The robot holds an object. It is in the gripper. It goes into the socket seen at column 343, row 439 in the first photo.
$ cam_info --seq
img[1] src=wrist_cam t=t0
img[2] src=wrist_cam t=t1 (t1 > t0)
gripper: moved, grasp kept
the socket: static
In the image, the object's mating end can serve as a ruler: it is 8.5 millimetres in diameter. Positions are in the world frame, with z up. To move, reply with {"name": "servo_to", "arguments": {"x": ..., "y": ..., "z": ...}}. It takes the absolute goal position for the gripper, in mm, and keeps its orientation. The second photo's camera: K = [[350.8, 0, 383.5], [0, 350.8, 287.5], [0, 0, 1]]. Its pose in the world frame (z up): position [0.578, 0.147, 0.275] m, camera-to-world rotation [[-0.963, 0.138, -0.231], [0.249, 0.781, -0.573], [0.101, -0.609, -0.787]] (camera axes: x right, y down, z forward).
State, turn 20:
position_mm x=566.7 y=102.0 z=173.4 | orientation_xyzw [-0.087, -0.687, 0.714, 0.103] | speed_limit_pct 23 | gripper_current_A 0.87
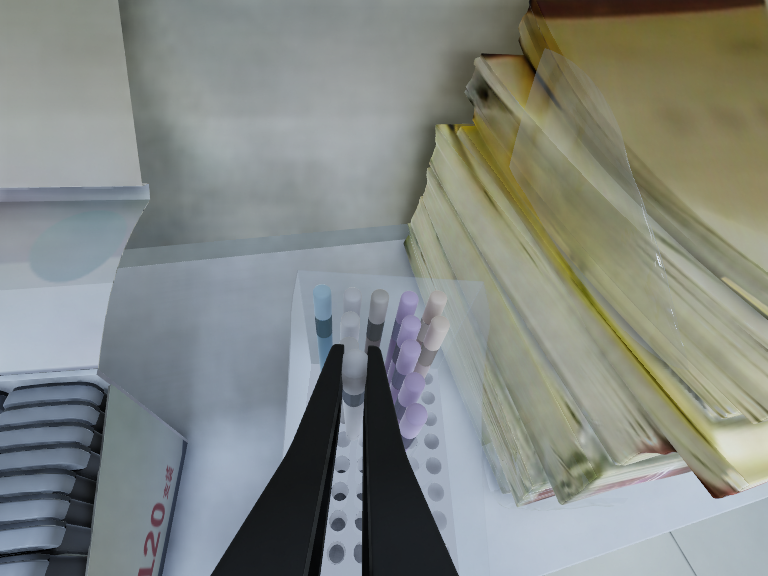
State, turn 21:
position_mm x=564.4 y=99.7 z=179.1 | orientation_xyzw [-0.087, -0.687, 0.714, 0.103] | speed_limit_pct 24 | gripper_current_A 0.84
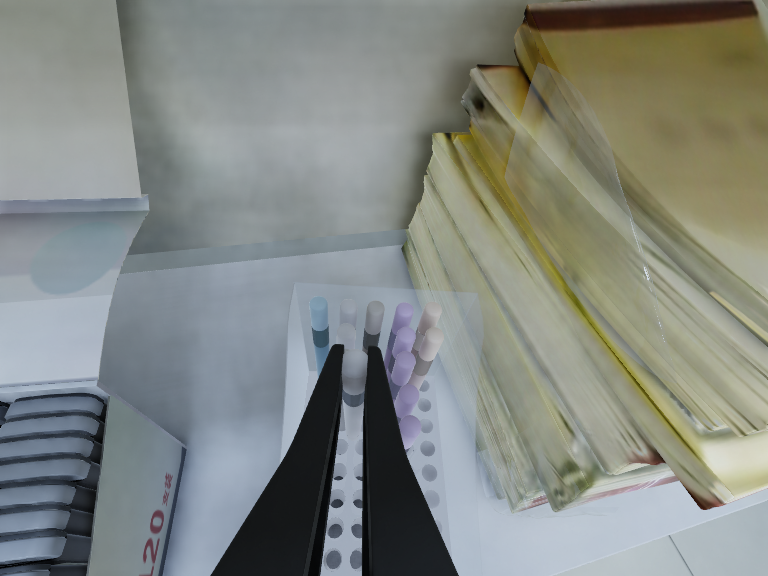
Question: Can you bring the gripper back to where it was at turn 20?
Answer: {"name": "servo_to", "arguments": {"x": 566.7, "y": 102.0, "z": 173.4}}
